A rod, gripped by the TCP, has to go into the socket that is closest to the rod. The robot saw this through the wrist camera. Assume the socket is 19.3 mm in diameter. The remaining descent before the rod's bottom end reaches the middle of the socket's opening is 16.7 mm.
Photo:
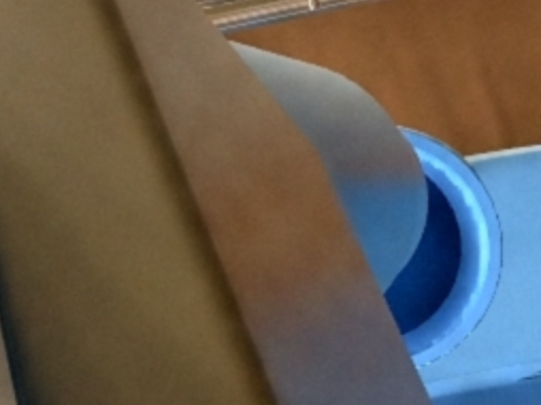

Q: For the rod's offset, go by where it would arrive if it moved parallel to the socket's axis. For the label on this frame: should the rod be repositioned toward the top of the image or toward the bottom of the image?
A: Bottom
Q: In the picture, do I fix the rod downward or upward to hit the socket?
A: Fix it downward in the picture.
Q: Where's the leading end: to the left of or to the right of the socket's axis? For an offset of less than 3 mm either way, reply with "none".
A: left
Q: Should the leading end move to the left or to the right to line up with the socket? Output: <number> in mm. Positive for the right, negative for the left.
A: 4.9
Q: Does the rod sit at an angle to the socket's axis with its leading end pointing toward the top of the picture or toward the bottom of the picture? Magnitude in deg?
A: Unclear from this view: probably between 52.0° up and 8.0° down. I'd look again from closer, or from another side.
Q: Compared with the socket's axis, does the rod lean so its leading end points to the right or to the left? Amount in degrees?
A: Hard to tell from this view: somewhere between 11.0° left and 48.0° right. I'd look again from closer, or from another side.
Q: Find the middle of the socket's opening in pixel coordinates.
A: [376, 251]
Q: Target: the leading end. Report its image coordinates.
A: [324, 201]
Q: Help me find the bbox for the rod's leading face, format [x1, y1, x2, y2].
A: [224, 97, 428, 304]
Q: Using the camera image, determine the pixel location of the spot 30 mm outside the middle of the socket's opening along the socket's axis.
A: [392, 256]
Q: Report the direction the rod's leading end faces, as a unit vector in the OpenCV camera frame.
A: [0.36, -0.05, 0.93]
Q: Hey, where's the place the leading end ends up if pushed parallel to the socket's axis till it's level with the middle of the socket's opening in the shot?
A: [321, 203]
